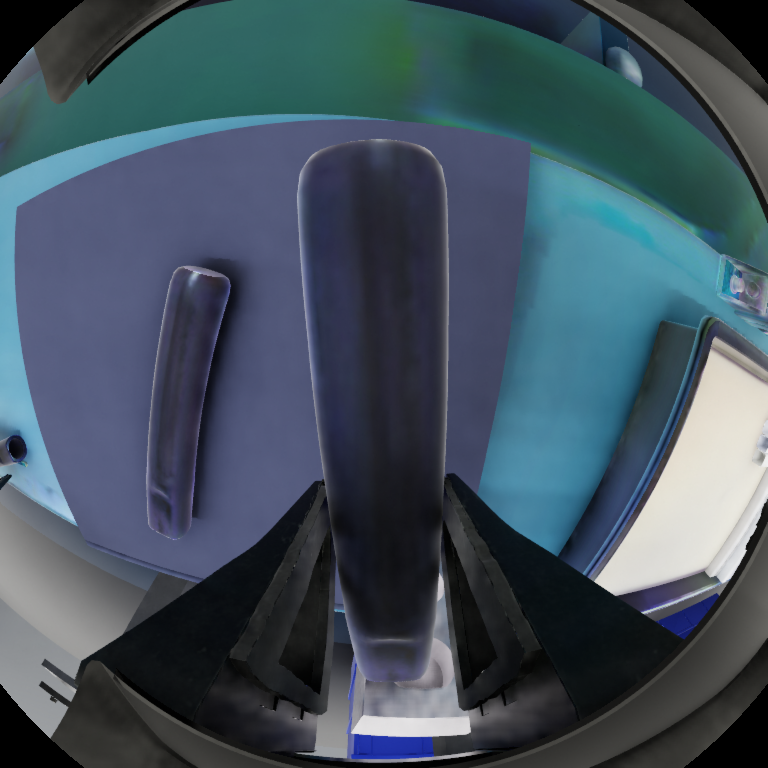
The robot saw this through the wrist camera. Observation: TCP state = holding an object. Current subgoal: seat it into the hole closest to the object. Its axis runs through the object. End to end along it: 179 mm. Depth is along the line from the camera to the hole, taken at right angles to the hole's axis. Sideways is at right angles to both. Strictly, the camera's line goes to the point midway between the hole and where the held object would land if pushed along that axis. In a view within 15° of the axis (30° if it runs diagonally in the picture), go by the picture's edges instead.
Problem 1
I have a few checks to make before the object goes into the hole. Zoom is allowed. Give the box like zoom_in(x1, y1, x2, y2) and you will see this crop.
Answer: zoom_in(230, 350, 590, 710)
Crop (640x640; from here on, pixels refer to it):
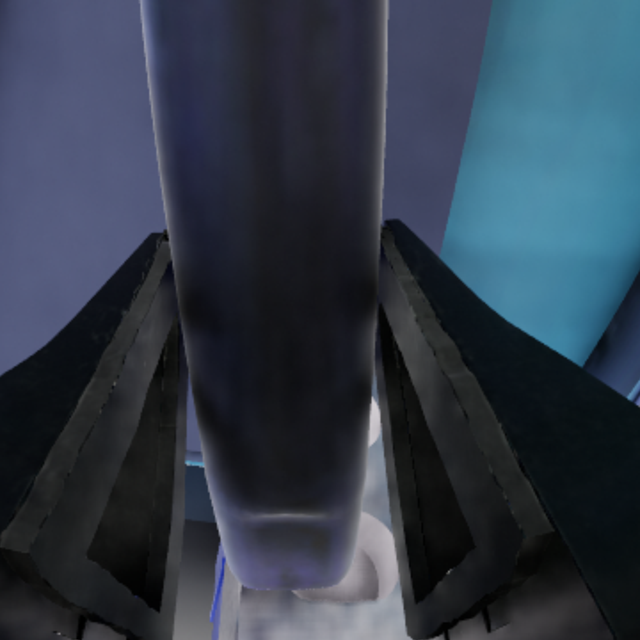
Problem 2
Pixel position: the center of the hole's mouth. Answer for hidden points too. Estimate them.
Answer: (340, 556)
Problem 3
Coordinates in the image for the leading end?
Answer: (290, 545)
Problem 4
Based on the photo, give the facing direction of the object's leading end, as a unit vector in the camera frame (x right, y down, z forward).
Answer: [0.04, 0.95, 0.30]
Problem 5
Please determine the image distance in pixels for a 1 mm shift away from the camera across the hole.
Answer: 3.1
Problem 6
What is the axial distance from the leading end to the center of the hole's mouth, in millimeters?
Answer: 7.9 mm
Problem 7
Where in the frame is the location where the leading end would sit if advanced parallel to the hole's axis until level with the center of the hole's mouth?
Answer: (284, 557)
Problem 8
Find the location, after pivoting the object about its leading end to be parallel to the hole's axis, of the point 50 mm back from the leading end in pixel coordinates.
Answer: (341, 444)
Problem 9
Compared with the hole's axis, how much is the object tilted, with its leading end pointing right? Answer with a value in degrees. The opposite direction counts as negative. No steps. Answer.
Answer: 11.6
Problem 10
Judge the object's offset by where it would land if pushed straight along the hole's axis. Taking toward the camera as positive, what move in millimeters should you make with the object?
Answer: -8.0 mm
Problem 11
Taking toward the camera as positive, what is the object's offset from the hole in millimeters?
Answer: 8.0 mm
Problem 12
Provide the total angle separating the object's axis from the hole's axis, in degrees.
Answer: 12.8°
